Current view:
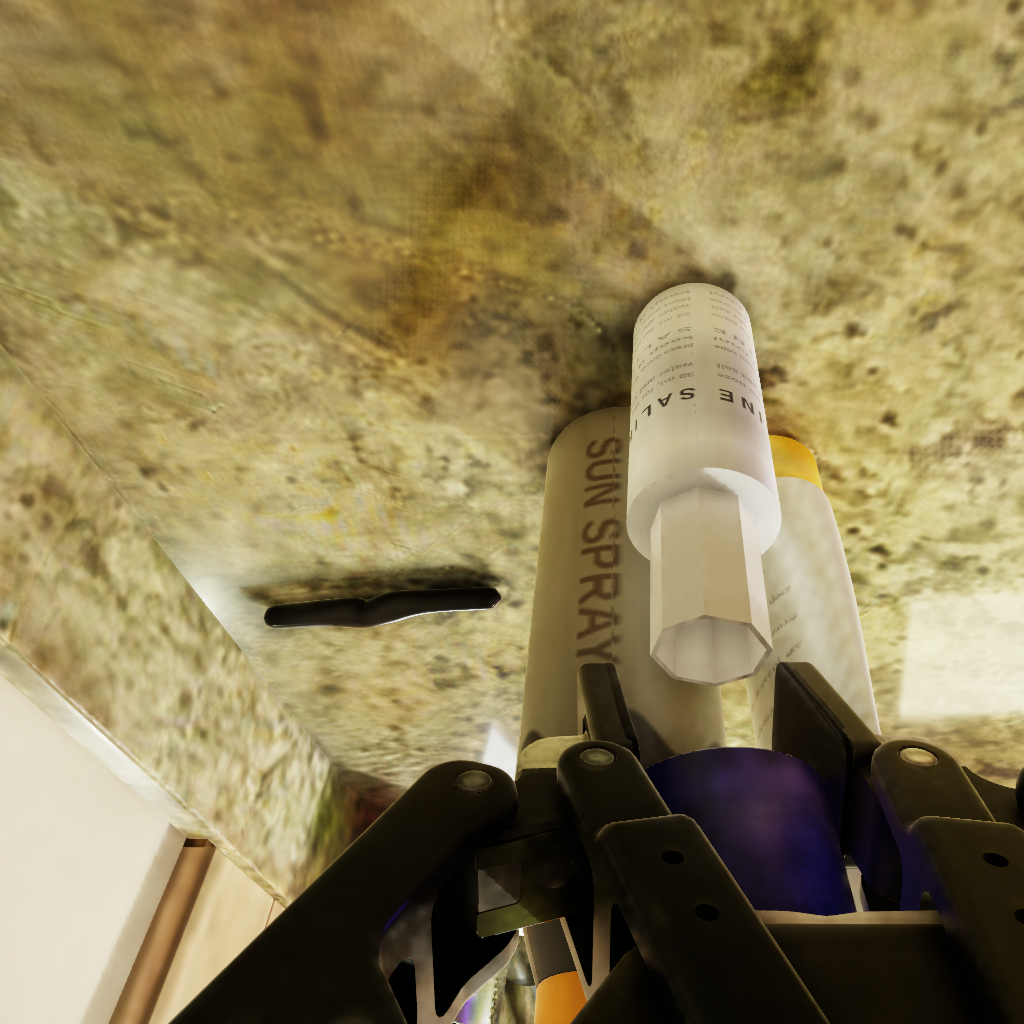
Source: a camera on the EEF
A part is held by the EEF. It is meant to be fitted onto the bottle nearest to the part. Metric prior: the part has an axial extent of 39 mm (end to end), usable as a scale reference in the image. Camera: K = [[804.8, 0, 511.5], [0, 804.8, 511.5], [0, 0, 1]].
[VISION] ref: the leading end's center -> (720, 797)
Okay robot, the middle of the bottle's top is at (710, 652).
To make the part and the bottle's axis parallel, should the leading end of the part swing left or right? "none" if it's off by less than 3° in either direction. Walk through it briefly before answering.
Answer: Leading end at (720, 797)
10 mm back along its center line: (730, 853)
If it were straight, that would be at (723, 853)
The difference has a component of 6.6 px right
At about 6.14 px/mm, that's 6.6 / 6.14 = 1.1 mm
Its tail end leans asin(1.1 / 10) = 6° that way, so its leading end points left
So: right
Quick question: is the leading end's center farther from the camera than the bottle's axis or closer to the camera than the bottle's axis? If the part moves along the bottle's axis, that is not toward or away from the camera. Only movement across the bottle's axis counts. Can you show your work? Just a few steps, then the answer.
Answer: Leading end at (720, 797), bottle at (710, 652)
Gap along the axis ≈ 28.6 mm
Pushed straight on, it lands at (711, 663)
Its miss has a component of 11.2 px farther from the camera
Scale that way ≈ 2.97 px/mm
Offset = 11.2 / 2.97 = 3.8 mm
So: farther
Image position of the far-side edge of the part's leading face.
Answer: (722, 841)
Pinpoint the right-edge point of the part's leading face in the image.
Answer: (823, 789)
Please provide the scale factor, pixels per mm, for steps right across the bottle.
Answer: 5.2
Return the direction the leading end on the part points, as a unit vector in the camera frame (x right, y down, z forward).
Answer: [0.02, -0.69, 0.73]
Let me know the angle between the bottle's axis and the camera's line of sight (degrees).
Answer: 54
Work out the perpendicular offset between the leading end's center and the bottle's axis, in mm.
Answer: 3.8
